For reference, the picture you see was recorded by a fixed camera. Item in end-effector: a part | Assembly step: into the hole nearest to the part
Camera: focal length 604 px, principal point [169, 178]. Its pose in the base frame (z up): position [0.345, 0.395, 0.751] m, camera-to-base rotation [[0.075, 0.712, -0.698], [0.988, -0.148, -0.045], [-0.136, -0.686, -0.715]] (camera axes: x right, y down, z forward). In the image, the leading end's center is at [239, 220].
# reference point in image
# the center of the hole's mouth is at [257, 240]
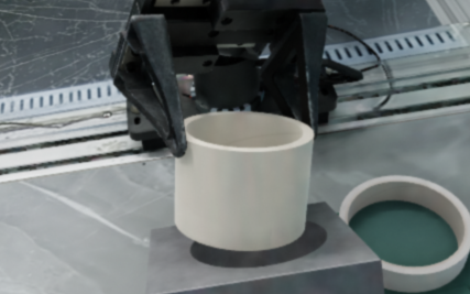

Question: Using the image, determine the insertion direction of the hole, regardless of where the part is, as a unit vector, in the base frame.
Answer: [0.54, 0.01, -0.84]
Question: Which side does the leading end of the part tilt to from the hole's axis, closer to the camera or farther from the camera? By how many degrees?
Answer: farther, 7.7°
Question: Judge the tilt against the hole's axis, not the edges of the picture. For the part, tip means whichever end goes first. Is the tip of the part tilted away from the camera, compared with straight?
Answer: Yes
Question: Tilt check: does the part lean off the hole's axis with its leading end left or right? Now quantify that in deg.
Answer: left, 10.3°
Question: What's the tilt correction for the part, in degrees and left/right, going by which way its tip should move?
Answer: 10.3° right
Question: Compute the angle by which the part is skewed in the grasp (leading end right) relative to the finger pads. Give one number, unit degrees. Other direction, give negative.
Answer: 1.4
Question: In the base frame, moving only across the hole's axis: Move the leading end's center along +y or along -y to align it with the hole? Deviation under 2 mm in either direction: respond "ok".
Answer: +y
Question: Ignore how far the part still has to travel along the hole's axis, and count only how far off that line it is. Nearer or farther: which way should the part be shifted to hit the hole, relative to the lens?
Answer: Nearer
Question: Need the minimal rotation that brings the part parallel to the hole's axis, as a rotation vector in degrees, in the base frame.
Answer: [8, -8, 5]
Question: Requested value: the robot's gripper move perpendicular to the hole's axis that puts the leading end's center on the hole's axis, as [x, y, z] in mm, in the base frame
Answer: [6.8, 8.6, 4.5]
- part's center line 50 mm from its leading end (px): [243, 143]
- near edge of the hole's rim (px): [261, 266]
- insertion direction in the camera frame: [0.16, 0.96, 0.23]
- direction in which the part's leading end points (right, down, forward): [-0.01, 0.93, 0.37]
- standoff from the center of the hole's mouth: 12.1 mm
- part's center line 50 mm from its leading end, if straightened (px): [227, 141]
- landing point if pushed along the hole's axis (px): [241, 238]
